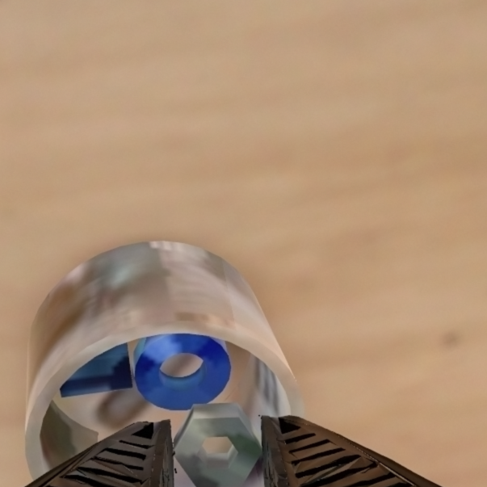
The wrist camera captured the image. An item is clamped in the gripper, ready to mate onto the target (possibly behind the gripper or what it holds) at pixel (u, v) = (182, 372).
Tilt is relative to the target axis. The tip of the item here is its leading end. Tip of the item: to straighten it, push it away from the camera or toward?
Toward
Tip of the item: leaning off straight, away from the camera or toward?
Away
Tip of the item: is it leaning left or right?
Right.
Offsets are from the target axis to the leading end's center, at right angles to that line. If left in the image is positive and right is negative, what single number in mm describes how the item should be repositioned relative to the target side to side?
+3.4 mm
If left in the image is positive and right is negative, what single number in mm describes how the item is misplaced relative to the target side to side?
-3.4 mm
